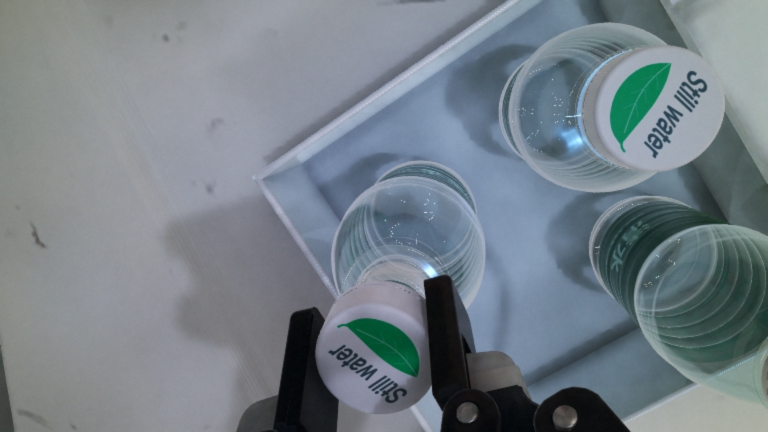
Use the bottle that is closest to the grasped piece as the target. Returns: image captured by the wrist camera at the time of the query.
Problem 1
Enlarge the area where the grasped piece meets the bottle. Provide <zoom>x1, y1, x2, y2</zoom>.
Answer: <zoom>280, 190, 470, 380</zoom>
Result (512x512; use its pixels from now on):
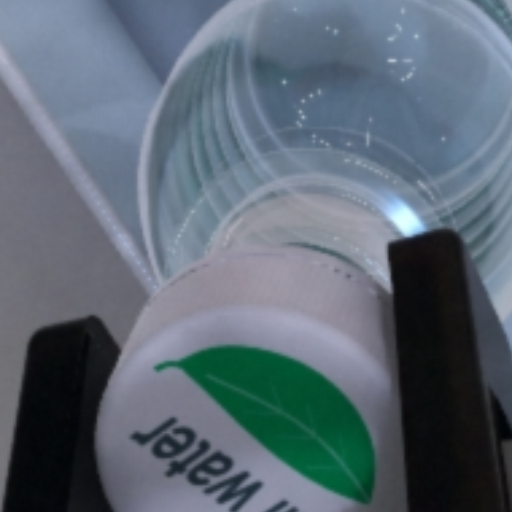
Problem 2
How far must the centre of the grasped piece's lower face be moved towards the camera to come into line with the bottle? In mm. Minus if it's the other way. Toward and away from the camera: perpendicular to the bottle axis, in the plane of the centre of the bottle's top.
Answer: 3.9
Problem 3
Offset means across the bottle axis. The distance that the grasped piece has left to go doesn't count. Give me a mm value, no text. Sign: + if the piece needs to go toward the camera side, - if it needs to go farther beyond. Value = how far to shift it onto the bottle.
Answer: 3.9
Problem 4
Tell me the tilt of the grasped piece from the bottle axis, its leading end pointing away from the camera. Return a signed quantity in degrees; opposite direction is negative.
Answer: -5
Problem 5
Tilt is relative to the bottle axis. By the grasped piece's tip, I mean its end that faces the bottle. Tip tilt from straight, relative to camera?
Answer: 5° toward the camera.
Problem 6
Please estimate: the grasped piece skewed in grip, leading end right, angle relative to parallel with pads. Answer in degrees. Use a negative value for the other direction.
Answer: -1
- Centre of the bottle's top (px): [296, 342]
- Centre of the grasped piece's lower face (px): [278, 390]
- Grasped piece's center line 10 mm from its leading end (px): [263, 436]
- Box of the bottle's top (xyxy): [177, 226, 417, 456]
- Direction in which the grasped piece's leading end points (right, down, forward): [0.14, -0.26, 0.96]
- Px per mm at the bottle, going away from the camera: 8.9
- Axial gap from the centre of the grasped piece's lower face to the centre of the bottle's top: 4.4 mm
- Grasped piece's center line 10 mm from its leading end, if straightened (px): [266, 428]
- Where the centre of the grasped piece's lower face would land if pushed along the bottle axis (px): [282, 374]
